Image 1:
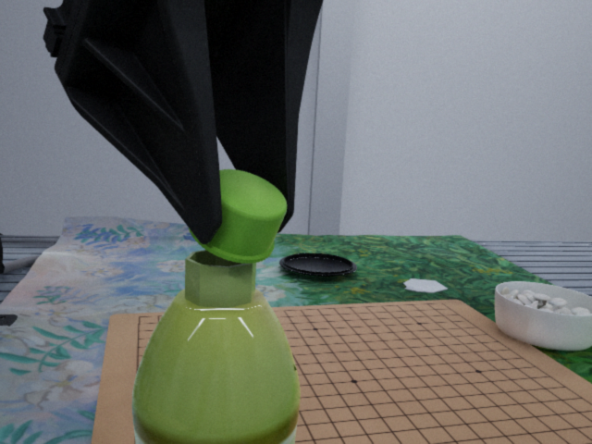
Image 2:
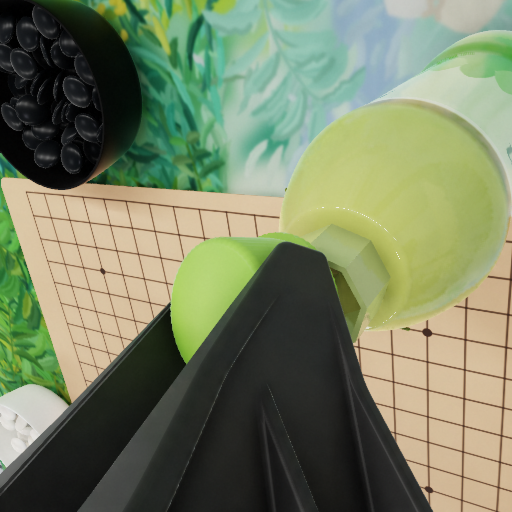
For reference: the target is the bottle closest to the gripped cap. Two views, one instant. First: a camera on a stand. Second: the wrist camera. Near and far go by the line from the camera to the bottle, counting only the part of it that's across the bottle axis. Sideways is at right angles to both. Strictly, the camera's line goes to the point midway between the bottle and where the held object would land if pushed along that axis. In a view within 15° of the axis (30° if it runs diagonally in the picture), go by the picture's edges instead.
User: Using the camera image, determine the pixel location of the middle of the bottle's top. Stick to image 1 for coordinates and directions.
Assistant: [221, 257]

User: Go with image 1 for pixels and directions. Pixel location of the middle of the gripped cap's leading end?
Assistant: [231, 233]

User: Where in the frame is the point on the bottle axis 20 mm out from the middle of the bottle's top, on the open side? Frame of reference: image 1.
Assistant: [222, 205]

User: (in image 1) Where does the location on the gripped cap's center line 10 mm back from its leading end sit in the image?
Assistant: [240, 212]

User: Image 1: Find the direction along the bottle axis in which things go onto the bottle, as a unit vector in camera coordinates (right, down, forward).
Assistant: [-0.05, 0.98, 0.20]

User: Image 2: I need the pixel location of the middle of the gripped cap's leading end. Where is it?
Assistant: [279, 307]

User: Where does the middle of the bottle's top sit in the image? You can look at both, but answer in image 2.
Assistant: [312, 302]

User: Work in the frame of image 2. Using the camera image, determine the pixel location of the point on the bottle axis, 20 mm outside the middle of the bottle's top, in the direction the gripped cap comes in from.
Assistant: [270, 348]

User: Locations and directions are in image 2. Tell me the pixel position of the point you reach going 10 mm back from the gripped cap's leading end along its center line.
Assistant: [247, 310]

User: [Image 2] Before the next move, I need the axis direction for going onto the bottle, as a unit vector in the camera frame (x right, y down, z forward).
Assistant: [0.51, -0.42, 0.75]

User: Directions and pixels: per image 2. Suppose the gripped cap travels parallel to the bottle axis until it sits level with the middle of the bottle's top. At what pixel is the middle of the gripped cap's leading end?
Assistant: [300, 287]

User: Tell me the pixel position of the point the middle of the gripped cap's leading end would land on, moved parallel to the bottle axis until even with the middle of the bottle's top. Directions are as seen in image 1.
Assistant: [230, 259]

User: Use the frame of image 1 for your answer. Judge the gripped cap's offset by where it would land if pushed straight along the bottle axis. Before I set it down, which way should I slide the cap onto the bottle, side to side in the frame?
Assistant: Left

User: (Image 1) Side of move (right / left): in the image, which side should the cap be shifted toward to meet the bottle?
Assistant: Left

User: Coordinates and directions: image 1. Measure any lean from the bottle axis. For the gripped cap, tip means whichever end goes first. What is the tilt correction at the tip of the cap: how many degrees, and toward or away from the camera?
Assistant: 22° toward the camera

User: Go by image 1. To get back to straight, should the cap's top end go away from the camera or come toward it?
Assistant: Away

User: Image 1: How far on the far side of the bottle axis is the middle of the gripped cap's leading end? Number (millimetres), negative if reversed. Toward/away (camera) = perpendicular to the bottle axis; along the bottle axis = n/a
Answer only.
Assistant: -3.0

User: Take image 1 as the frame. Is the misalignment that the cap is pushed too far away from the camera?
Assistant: No

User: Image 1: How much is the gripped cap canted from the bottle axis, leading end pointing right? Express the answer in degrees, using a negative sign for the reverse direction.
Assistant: -17

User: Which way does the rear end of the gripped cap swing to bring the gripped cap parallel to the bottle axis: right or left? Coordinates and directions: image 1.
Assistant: left

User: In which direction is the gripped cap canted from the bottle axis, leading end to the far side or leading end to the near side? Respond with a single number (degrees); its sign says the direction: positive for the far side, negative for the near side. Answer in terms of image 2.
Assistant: 9

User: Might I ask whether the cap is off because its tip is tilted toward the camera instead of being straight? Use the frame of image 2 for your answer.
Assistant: No
